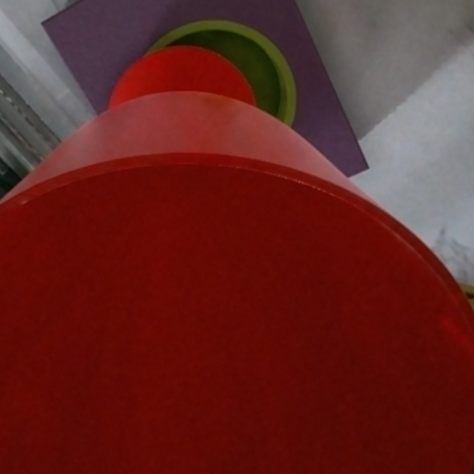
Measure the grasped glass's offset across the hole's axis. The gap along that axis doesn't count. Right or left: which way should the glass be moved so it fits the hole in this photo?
right
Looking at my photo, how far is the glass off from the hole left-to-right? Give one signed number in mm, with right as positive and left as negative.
-16 mm
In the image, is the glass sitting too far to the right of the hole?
No
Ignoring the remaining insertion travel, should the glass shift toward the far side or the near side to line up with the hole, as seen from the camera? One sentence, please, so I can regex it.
It should shift toward the near side.
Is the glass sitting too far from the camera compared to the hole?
Yes
